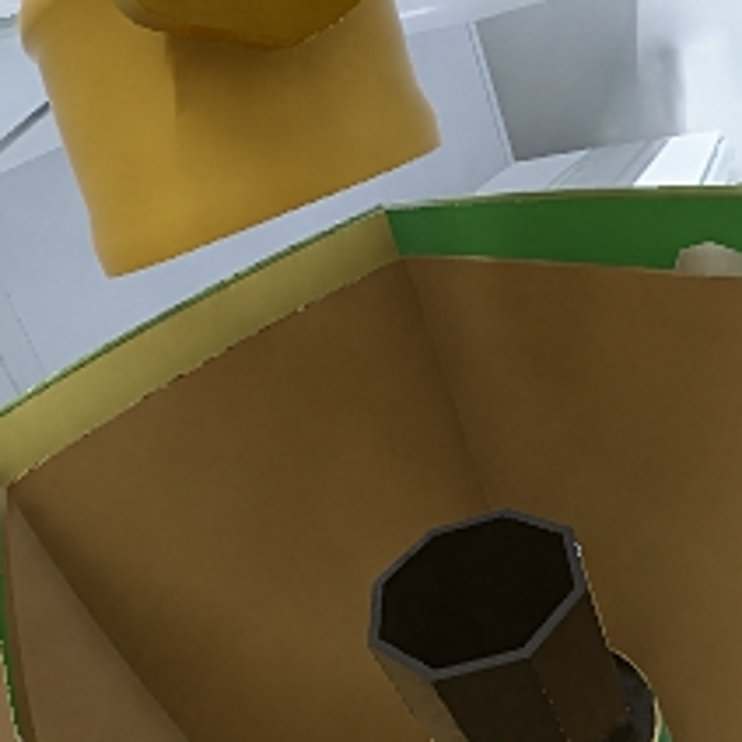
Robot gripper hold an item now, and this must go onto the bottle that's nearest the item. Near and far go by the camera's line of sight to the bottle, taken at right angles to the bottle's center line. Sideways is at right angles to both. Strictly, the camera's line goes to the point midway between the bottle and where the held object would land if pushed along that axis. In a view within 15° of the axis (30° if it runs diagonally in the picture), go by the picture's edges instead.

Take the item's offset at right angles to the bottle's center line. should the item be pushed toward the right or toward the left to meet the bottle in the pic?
toward the right

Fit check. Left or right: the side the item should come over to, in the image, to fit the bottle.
Right

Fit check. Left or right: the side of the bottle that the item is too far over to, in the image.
Left

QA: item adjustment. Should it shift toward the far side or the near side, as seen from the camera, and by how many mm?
Near side, 3.8 mm

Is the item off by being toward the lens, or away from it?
Away from the lens, 3.8 mm.
